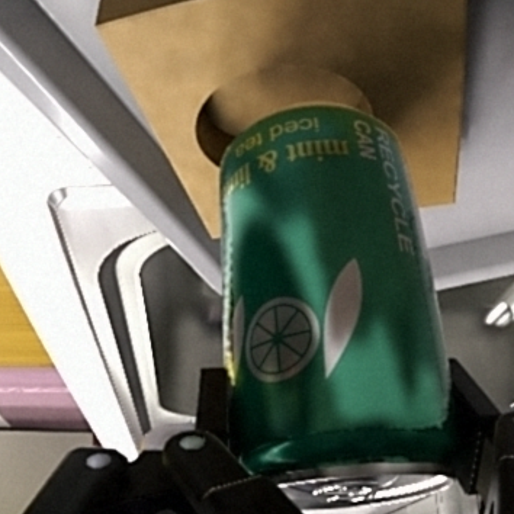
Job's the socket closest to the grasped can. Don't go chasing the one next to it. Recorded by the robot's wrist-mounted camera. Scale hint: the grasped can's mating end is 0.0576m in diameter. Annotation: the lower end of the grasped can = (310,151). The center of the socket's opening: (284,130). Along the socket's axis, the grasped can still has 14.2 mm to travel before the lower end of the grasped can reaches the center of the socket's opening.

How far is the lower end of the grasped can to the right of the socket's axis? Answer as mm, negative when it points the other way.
7.4

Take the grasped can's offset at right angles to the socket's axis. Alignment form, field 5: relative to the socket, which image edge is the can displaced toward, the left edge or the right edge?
Right edge

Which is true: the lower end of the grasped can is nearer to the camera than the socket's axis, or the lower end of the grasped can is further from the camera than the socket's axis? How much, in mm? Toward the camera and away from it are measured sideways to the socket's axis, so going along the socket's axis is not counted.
nearer, 4.9 mm
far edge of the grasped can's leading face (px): (314,194)
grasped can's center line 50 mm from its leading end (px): (328,292)
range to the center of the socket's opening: 21.0 cm
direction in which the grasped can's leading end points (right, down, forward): [-0.03, -0.92, 0.40]
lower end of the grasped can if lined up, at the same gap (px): (288,163)
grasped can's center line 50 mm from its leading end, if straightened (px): (326,292)
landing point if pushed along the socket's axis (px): (305,118)
